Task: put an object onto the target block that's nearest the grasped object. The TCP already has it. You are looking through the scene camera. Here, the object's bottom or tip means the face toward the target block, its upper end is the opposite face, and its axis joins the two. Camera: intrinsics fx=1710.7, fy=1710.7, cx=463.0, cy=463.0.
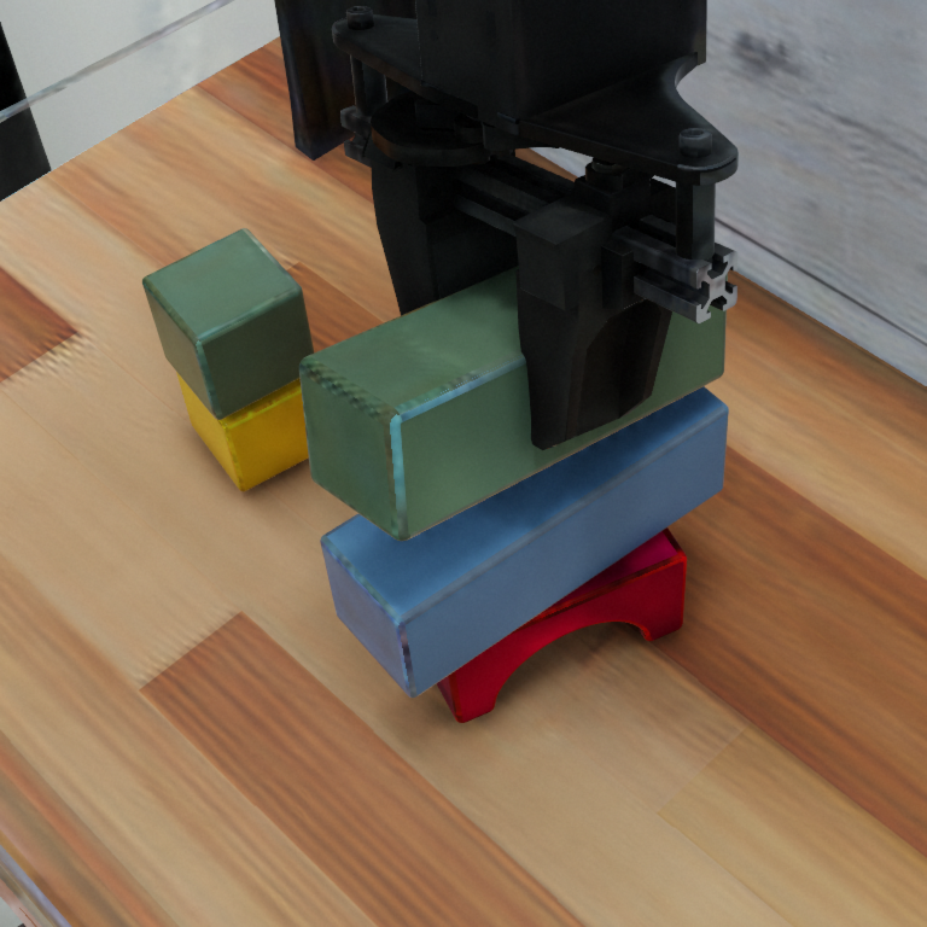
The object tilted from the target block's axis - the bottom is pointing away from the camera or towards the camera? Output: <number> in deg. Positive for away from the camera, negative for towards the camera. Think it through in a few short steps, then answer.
If it were straight, the object would be seen about 41° from end-on
It's seen about 58° from end-on
Its upper end leans 58 - 41 = 17° away from the camera, so its bottom points towards the camera
Answer: -17

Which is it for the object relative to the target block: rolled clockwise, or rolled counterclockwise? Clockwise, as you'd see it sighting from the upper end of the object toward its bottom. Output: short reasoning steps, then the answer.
Across its bottom, its midline runs from [353, 515] to [677, 353]
Matched to the target block, that would run from [348, 511] to [682, 356]
So it's rolled about 2° counterclockwise
Answer: Counterclockwise

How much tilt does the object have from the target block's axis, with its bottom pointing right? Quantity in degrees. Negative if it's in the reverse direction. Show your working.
Bottom at [525, 429]
10 mm back along its center line: [523, 387]
If it were straight, that would be at [522, 396]
The difference has a component of 0.8 px right
At about 4.97 px/mm, that's 0.8 / 4.97 = 0.2 mm
Its upper end leans asin(0.2 / 10) = 1° that way, so its bottom points left
Answer: -1

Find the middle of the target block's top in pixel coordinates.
[527, 469]

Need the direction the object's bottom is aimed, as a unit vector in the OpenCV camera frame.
[0.06, 0.83, 0.55]

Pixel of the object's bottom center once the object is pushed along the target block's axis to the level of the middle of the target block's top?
[528, 471]
